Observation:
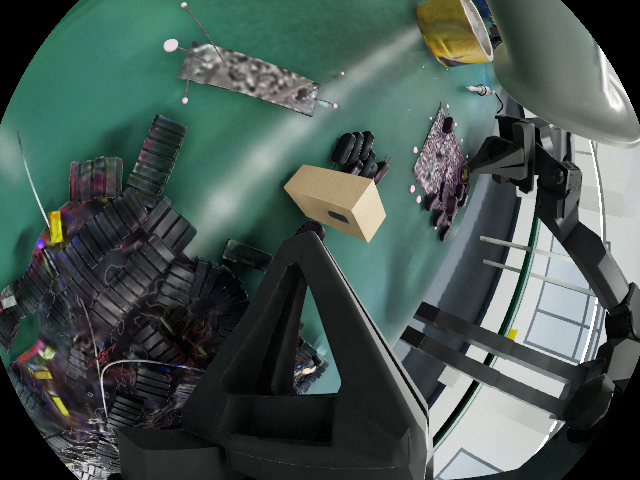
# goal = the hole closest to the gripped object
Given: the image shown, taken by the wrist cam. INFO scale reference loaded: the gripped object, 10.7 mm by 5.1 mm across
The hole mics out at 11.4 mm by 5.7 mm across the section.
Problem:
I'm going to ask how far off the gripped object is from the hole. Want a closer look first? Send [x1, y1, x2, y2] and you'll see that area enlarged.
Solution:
[270, 160, 370, 260]
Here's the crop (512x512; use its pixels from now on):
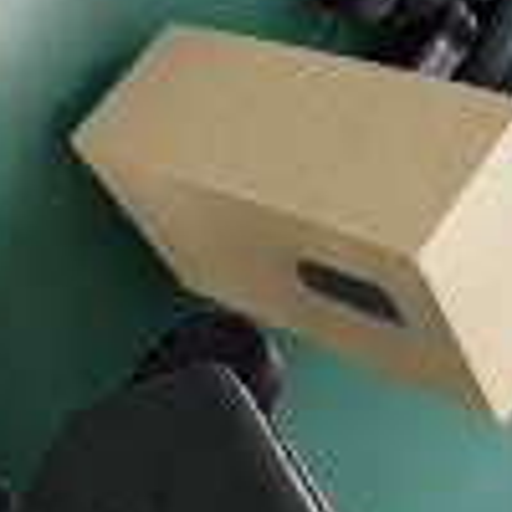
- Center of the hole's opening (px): [345, 289]
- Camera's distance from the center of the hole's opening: 10.3 cm
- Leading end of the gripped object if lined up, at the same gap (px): [288, 367]
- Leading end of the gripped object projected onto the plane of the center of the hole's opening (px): [307, 248]

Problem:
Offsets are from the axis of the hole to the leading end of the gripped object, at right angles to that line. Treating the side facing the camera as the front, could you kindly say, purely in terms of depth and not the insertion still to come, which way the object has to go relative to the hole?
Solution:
Toward the back

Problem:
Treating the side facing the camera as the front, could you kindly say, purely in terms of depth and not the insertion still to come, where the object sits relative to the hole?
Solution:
In front of it

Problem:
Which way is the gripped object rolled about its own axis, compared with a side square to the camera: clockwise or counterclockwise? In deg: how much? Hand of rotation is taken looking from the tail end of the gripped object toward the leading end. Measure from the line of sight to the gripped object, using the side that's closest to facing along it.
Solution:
34° counterclockwise
